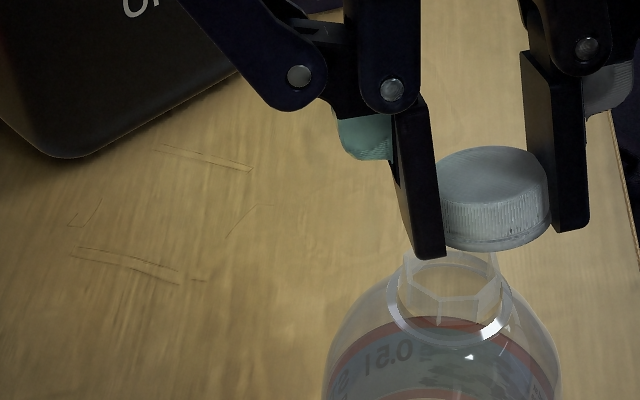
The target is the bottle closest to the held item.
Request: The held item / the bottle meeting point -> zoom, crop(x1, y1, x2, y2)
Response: crop(330, 90, 640, 400)
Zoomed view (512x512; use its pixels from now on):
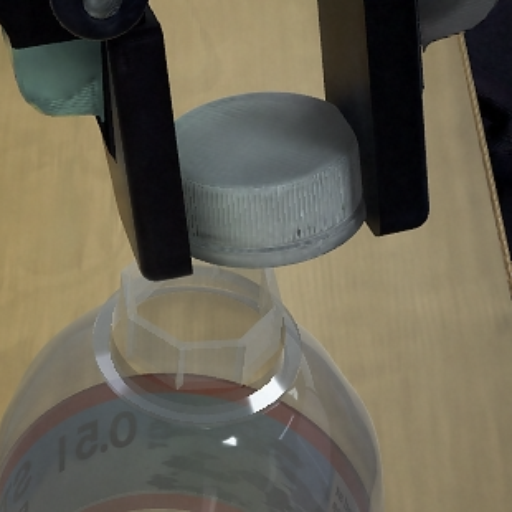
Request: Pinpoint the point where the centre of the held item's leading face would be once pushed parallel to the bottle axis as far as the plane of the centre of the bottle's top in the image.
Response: (257, 258)
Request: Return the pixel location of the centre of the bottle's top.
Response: (201, 290)
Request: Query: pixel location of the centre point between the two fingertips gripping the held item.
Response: (268, 224)
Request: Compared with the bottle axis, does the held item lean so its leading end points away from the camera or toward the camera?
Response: Toward
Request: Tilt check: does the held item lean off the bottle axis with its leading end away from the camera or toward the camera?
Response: Toward
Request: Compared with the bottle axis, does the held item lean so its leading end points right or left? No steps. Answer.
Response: Right
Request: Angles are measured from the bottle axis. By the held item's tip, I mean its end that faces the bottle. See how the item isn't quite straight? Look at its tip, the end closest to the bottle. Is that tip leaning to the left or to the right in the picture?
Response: Right
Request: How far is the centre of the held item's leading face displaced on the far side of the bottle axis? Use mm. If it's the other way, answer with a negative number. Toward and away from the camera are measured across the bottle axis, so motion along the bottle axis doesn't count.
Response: 7.6
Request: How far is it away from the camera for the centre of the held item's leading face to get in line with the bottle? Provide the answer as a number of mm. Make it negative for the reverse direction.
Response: -7.6
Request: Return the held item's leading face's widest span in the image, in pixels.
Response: 208 px
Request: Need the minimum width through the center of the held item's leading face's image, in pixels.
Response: 109 px
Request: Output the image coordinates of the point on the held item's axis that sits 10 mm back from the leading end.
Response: (257, 150)
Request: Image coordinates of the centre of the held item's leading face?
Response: (263, 211)
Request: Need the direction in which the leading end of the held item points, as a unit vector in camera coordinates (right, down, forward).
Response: [0.17, 0.85, 0.49]
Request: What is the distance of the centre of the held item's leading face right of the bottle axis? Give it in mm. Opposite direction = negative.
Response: 7.5
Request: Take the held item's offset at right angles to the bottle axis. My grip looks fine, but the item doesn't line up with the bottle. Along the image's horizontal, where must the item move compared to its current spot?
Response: To the left of it.
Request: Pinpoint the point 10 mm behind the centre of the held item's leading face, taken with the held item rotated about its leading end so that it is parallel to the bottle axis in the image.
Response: (269, 159)
